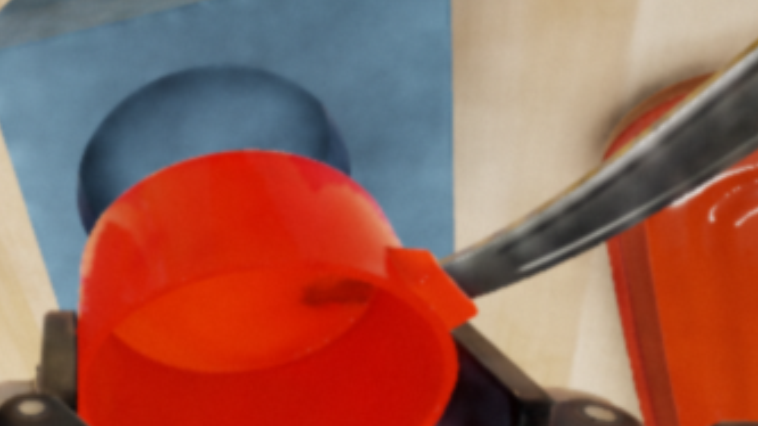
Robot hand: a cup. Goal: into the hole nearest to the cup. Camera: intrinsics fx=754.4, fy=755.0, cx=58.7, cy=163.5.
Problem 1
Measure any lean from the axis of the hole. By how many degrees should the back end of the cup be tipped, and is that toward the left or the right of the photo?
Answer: 2.7°, toward the right.

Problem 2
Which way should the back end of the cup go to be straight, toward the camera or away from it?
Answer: Toward the camera, by 7.1°.

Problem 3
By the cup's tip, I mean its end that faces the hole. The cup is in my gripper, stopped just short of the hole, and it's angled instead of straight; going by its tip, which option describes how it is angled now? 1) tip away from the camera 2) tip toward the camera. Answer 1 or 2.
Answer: 2
